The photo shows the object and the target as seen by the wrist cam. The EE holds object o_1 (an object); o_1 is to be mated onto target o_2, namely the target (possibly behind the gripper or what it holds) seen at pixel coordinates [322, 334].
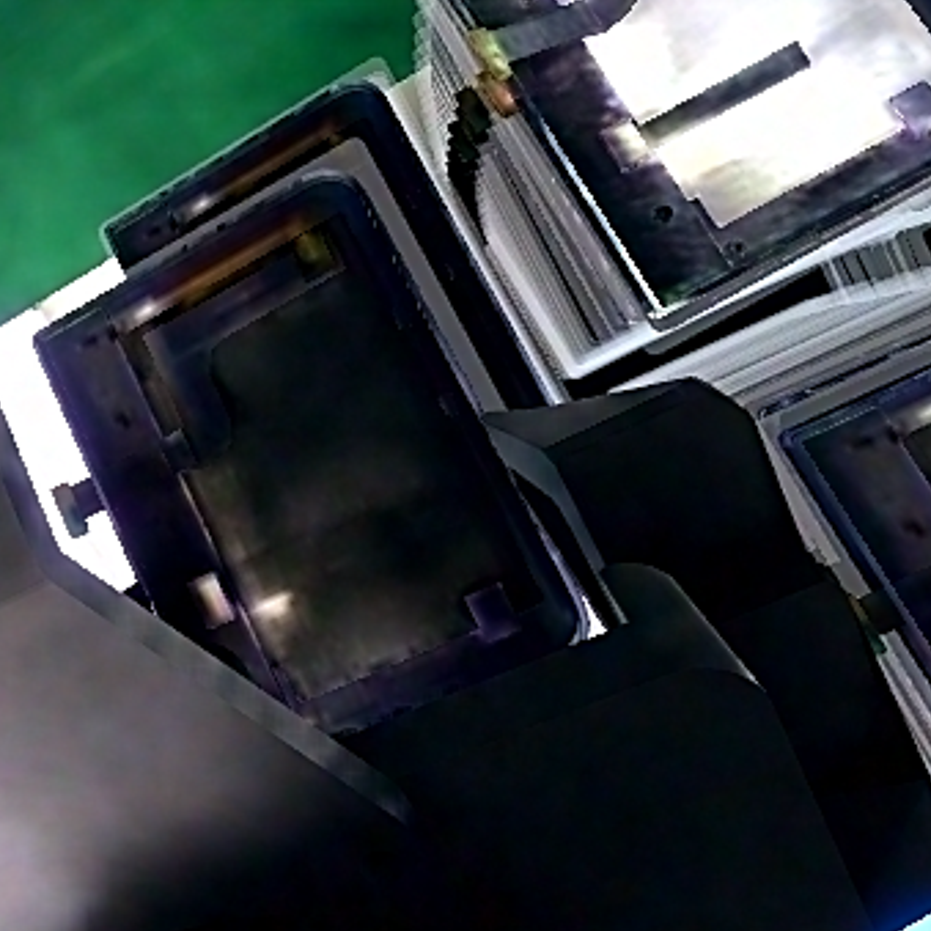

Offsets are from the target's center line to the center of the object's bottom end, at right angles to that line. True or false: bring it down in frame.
False
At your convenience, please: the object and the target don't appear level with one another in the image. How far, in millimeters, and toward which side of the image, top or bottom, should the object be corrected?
Toward the top, 35.3 mm
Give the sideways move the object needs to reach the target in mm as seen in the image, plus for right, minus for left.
+1.6 mm
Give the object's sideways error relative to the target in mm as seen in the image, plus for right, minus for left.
-1.6 mm
